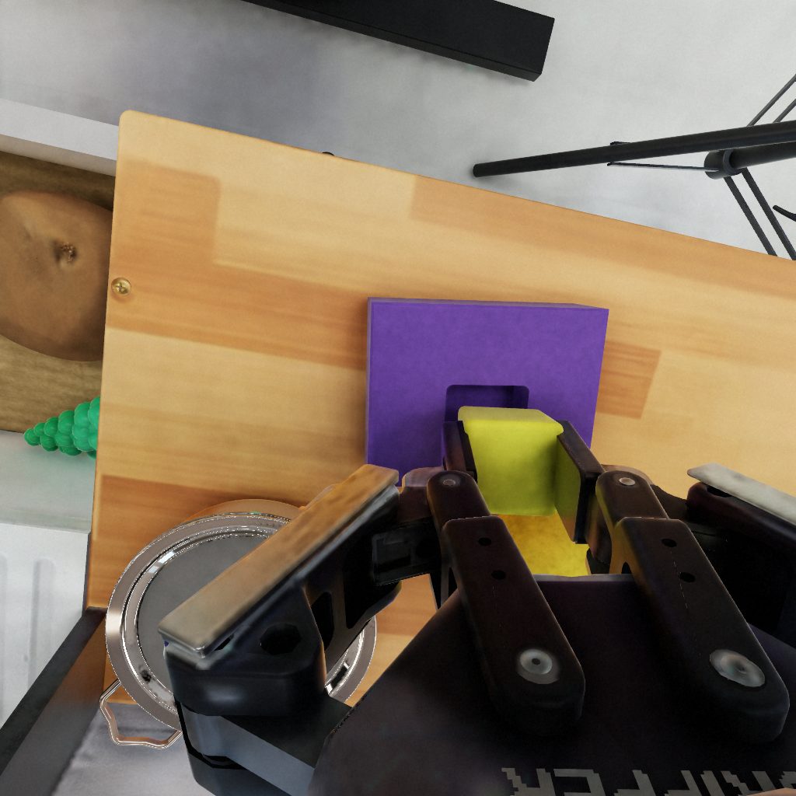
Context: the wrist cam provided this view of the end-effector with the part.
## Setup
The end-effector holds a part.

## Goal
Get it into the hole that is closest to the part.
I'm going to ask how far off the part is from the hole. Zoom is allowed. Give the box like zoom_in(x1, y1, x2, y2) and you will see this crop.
zoom_in(410, 320, 580, 490)
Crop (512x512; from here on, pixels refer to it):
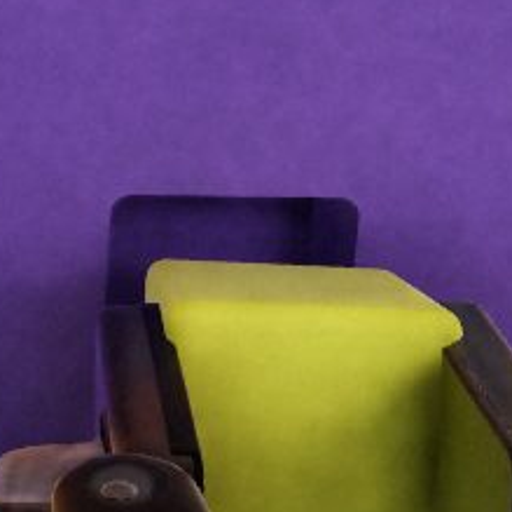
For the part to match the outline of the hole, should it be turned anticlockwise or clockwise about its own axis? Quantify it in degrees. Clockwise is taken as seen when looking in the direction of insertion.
0°
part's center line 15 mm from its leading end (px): (284, 416)
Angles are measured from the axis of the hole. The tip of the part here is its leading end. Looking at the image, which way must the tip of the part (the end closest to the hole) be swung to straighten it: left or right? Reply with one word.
left
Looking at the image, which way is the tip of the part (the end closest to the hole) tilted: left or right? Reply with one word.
right
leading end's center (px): (262, 383)
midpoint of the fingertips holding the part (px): (284, 375)
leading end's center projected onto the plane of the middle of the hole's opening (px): (246, 365)
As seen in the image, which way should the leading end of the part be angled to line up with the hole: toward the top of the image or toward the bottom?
top
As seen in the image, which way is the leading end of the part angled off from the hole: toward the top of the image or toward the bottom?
bottom
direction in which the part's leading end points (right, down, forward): [0.03, -0.14, 0.99]
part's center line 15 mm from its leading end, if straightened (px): (301, 431)
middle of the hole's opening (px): (227, 319)
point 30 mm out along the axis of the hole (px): (304, 407)
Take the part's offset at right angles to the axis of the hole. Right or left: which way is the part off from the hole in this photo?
It's off to the right.
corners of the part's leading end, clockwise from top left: (146, 257), (395, 268), (375, 508), (133, 496)
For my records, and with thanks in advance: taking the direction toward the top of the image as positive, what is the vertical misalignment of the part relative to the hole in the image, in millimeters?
-6.0 mm
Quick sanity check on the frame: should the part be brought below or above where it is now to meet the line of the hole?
Above
